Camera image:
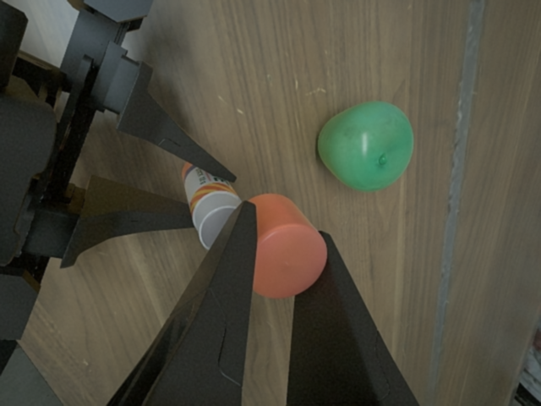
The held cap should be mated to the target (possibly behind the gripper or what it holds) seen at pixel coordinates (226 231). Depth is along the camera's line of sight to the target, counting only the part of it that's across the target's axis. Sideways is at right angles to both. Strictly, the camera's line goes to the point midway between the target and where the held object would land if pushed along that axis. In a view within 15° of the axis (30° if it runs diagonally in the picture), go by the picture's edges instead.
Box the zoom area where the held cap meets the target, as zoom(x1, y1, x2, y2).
zoom(140, 100, 360, 320)
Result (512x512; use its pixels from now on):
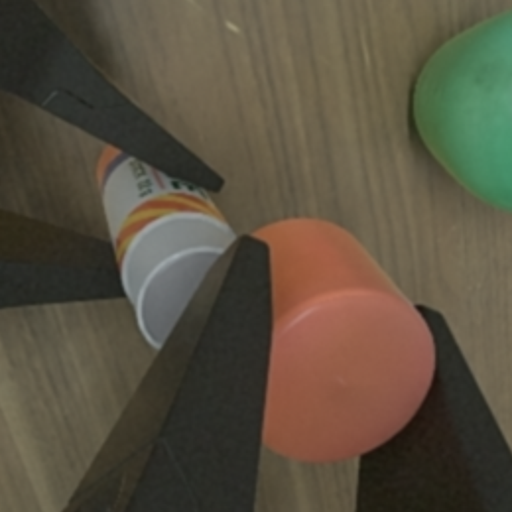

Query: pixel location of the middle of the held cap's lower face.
(294, 296)

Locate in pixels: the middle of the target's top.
(200, 305)

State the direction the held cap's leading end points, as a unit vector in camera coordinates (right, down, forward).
[-0.28, -0.39, 0.88]

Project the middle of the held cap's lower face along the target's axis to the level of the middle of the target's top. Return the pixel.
(252, 239)

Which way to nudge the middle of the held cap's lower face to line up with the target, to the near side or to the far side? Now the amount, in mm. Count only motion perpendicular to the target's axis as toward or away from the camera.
7.0 mm to the far side

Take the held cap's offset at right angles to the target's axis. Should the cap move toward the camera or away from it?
away

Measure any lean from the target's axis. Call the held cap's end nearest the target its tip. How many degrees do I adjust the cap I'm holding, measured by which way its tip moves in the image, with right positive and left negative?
-4°

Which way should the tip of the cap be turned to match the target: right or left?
Left

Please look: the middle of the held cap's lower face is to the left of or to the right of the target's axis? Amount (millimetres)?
15.1 mm right

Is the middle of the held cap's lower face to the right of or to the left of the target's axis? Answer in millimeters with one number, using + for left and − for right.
-15.1
